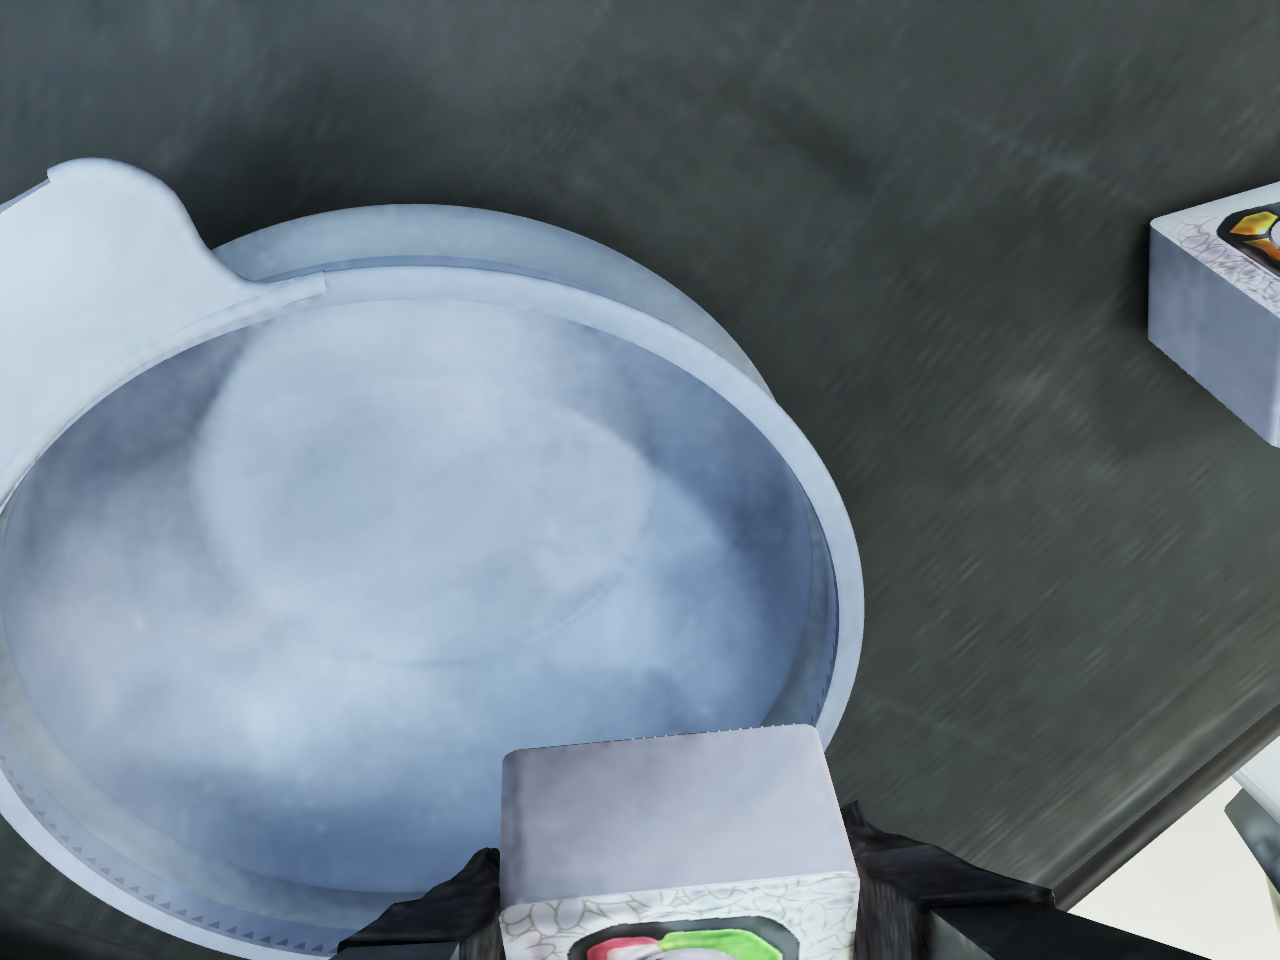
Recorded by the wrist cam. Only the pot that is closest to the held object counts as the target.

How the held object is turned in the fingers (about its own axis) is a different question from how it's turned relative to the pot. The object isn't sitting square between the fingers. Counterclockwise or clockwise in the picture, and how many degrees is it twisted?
Counterclockwise, 2.1°

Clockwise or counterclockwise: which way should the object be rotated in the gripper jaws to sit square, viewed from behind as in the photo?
Clockwise

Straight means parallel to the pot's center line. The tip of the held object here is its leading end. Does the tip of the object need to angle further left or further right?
Further left

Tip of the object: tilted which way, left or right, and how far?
4.1° to the right

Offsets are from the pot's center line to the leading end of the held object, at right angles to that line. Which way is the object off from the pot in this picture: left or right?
right

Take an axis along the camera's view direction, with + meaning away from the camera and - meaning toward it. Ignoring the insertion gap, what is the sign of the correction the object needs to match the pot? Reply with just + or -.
-

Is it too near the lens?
No
